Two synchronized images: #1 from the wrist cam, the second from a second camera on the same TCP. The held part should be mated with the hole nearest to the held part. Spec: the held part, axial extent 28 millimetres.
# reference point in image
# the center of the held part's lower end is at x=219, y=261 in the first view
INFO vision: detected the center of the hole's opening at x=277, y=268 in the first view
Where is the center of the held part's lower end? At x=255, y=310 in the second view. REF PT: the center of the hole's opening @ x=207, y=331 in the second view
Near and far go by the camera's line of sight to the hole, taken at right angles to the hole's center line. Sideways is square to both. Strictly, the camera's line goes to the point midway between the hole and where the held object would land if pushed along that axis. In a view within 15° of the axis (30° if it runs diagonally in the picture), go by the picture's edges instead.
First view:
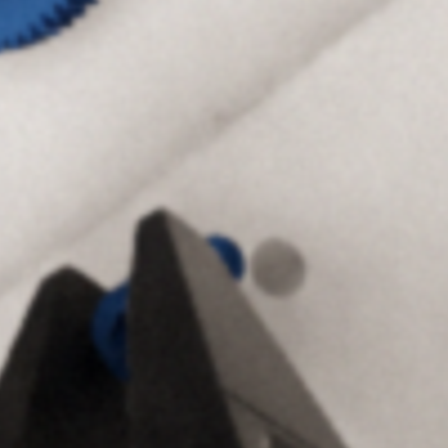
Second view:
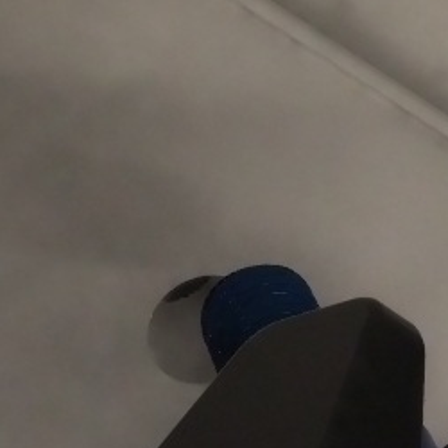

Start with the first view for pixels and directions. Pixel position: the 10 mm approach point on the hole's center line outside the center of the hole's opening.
x=252, y=288

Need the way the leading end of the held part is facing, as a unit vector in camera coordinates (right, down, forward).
[0.39, -0.10, 0.92]

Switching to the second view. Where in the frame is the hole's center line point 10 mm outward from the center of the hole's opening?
x=240, y=396

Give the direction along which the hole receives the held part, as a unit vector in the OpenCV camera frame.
[-0.26, -0.35, 0.90]

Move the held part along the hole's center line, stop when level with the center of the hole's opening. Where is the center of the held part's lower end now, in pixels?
x=223, y=255

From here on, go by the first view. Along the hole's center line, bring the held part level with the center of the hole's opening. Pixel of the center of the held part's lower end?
x=243, y=244

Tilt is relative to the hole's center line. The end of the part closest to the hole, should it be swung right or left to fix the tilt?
It should be swung right.

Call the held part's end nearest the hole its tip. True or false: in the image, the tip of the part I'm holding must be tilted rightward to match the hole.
True

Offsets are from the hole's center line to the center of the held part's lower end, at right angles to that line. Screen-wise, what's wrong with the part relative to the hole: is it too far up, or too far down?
It's too far up on the screen.

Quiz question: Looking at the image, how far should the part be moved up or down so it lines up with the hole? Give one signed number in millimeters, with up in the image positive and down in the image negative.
-2.9 mm

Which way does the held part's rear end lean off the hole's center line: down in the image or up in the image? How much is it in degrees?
3° down
